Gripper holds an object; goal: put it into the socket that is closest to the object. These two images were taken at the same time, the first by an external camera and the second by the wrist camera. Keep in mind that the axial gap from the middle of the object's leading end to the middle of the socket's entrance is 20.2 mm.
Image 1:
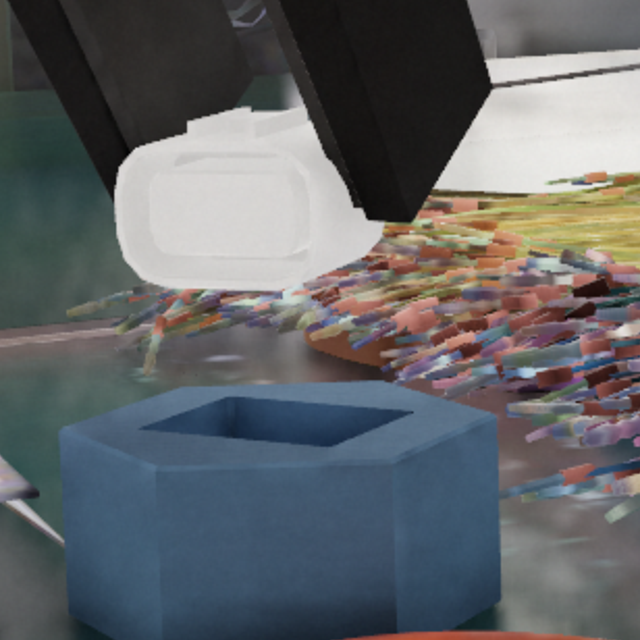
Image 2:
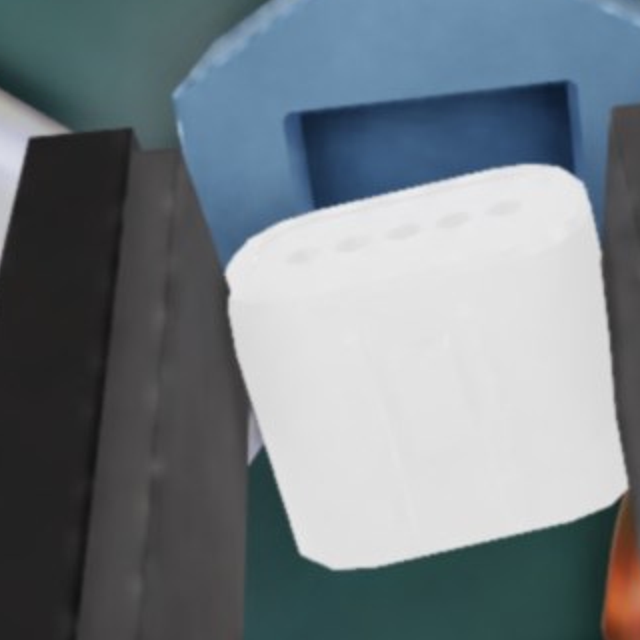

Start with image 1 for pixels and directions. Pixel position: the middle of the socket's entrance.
(277, 420)

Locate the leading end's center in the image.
(256, 274)

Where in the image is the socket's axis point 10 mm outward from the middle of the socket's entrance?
(274, 347)

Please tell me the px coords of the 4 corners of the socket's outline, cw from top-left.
(136, 429), (229, 395), (416, 411), (330, 447)

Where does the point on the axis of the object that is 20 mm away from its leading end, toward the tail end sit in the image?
(248, 126)

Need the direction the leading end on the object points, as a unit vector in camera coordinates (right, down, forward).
[0.05, 0.98, 0.17]

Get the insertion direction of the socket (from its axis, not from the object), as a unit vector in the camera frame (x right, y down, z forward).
[0.04, 0.99, 0.16]

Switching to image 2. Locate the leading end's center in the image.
(435, 305)

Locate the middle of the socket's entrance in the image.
(443, 205)

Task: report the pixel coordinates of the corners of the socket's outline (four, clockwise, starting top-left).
(281, 113), (576, 78), (596, 292), (315, 326)

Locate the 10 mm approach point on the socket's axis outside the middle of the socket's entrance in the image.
(444, 239)

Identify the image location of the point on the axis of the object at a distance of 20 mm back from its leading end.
(437, 422)

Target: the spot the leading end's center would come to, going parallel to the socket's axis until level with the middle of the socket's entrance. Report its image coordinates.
(434, 225)

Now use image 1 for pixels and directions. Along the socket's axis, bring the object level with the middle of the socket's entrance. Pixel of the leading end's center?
(261, 422)

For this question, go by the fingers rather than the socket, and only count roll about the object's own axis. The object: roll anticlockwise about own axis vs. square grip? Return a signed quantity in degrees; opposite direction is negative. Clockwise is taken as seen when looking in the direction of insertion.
+8.3

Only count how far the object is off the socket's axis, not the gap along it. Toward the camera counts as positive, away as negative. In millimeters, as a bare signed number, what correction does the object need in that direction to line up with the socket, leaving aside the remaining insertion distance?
-1.2

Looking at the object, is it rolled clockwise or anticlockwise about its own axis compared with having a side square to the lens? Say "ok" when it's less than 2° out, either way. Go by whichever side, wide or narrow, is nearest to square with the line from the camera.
clockwise

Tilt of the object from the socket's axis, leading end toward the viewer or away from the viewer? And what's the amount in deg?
away, 0.9°

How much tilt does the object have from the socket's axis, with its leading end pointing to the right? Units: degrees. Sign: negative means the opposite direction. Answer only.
+0.5

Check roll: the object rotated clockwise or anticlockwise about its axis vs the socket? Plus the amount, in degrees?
anticlockwise, 6.9°

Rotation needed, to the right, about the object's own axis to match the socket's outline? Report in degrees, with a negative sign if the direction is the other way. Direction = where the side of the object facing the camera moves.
-6.9
